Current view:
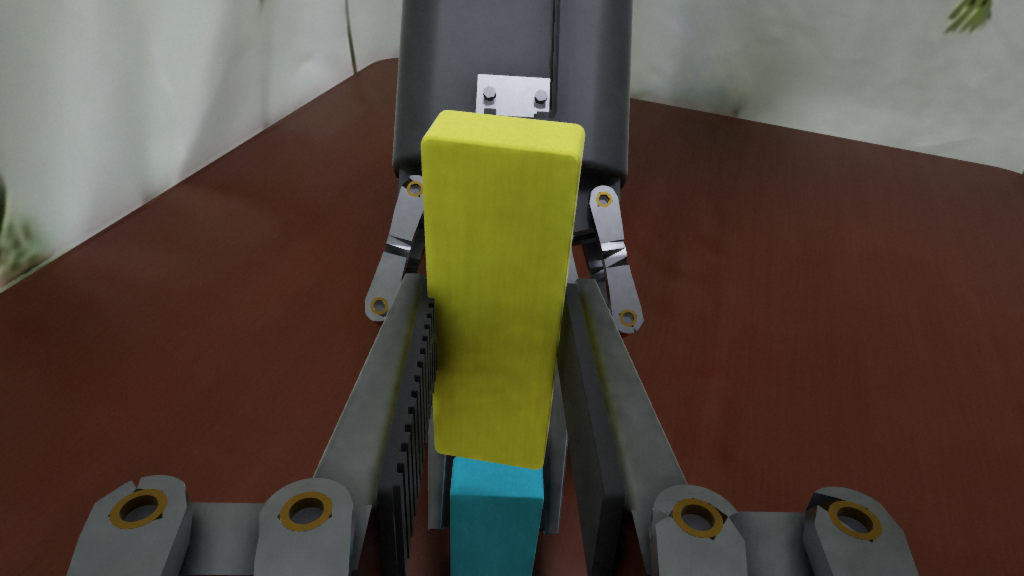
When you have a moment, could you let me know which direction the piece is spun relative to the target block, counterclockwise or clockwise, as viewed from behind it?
Clockwise
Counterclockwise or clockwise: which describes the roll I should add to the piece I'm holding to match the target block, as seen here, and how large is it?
Counterclockwise, 10°.
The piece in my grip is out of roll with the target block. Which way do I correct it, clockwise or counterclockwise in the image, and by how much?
Counterclockwise, by 10°.
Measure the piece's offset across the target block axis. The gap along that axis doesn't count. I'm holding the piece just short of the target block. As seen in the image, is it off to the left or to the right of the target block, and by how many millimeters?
To the left, 2 mm
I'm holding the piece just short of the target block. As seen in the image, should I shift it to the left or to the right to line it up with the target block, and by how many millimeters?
To the right, 2 mm
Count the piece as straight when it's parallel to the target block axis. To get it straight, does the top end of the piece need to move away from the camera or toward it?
Toward
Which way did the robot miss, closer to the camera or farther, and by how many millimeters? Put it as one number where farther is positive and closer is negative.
-10 mm
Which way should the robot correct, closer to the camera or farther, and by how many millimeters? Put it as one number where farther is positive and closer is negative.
+10 mm
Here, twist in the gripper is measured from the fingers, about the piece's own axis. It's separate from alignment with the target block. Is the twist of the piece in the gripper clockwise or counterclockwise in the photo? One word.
clockwise
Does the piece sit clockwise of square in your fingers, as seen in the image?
Yes
